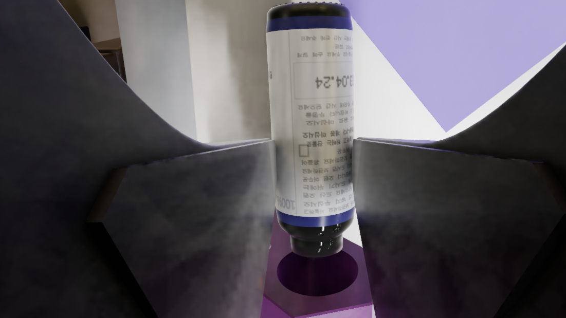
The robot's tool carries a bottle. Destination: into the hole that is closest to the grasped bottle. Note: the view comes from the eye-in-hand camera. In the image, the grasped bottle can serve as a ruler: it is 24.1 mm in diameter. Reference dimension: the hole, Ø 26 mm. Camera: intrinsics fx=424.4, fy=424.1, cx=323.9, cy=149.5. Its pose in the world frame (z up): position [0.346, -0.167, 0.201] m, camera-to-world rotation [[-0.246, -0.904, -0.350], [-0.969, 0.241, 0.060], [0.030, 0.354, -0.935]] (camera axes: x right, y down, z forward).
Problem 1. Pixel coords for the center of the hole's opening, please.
(317, 268)

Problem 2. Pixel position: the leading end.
(316, 246)

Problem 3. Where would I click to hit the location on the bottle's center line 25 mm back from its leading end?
(314, 167)

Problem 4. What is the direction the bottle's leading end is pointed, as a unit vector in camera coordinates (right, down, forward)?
[0.03, 0.98, 0.19]

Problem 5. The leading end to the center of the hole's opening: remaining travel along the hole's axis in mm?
9.7 mm

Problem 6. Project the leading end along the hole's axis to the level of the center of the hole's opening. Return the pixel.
(317, 272)

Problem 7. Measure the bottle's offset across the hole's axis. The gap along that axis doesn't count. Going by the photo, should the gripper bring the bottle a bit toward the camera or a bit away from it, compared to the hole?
A bit away from the camera, 1.9 mm.

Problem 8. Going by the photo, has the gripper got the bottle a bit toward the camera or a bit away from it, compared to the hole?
A bit toward the camera, 1.9 mm.

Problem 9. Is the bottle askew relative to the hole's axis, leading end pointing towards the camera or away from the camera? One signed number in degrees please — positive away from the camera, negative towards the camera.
-9.8

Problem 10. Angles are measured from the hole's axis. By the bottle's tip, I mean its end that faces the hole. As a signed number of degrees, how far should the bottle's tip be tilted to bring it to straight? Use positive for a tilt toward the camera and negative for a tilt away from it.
-9.8°

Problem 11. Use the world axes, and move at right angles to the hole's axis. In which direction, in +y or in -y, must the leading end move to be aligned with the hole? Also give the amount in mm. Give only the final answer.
0.1 mm -y

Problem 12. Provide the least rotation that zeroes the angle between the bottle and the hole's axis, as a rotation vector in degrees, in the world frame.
[-2, -10, -1]

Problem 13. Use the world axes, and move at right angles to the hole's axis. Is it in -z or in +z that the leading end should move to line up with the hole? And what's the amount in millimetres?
1.9 mm -z

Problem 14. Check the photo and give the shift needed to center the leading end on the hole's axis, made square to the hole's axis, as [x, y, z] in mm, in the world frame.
[0.0, -0.1, -1.9]

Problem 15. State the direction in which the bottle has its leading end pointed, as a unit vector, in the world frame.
[-0.96, 0.22, 0.17]
